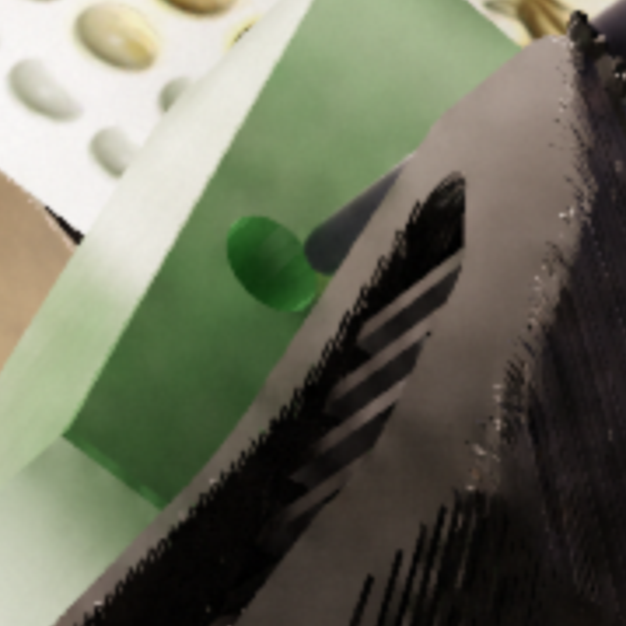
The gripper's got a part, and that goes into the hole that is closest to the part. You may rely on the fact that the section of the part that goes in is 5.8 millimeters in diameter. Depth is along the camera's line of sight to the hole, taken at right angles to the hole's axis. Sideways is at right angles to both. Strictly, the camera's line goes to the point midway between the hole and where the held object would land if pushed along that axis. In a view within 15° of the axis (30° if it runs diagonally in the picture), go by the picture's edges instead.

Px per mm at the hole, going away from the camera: 7.7
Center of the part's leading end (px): (319, 257)
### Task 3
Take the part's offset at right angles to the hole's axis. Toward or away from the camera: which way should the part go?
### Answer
Toward the camera
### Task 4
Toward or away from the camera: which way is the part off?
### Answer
Away from the camera
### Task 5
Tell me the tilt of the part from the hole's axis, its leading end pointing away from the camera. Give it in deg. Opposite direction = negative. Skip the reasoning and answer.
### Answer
8
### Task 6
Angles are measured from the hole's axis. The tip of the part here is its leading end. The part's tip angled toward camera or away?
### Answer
away
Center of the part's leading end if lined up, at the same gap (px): (276, 259)
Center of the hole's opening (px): (272, 263)
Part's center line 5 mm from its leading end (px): (351, 235)
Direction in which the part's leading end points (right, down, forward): [-0.58, 0.39, 0.72]
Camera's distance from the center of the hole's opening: 15.9 cm
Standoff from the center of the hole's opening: 1 mm
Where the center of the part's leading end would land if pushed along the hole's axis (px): (315, 260)
